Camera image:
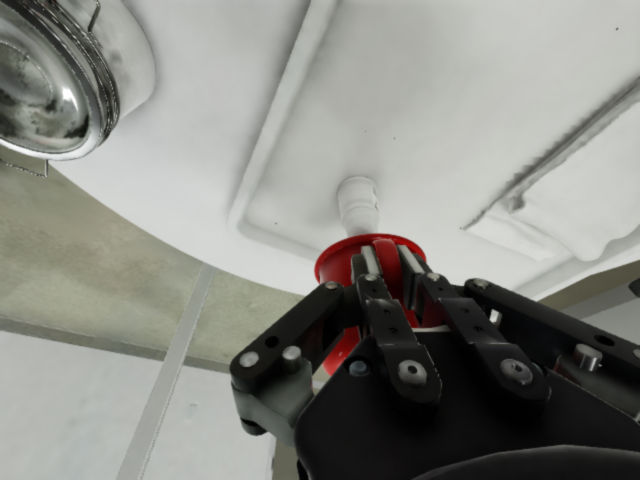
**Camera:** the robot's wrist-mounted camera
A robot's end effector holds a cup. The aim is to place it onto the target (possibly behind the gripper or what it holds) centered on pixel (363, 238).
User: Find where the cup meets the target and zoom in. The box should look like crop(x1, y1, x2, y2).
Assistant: crop(270, 200, 460, 390)
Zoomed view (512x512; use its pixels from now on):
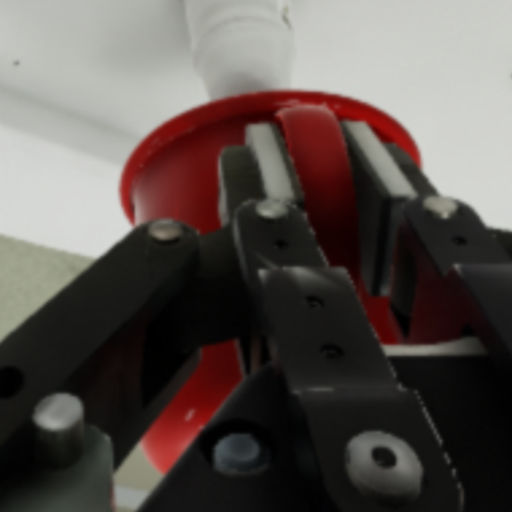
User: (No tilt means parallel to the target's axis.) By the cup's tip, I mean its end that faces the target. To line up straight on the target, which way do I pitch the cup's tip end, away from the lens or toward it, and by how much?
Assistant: Away from the lens, 4°
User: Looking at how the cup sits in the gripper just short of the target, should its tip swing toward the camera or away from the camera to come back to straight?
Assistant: Its tip should swing 4° away from the camera.
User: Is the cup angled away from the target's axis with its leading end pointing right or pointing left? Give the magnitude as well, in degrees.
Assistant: 0°
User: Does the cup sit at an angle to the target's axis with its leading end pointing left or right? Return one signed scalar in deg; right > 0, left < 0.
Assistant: 0
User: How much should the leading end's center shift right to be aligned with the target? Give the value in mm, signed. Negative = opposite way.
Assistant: -1.6
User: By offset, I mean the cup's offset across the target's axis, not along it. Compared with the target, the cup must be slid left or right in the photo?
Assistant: Left
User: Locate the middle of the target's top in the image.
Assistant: (250, 104)
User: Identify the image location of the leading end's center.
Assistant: (265, 183)
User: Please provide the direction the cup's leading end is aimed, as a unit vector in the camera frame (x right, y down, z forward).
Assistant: [0.00, -0.76, 0.65]
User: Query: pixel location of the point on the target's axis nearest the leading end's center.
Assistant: (260, 183)
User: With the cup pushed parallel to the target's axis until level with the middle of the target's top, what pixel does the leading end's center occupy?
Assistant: (255, 103)
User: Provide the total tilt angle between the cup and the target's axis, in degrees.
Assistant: 4°
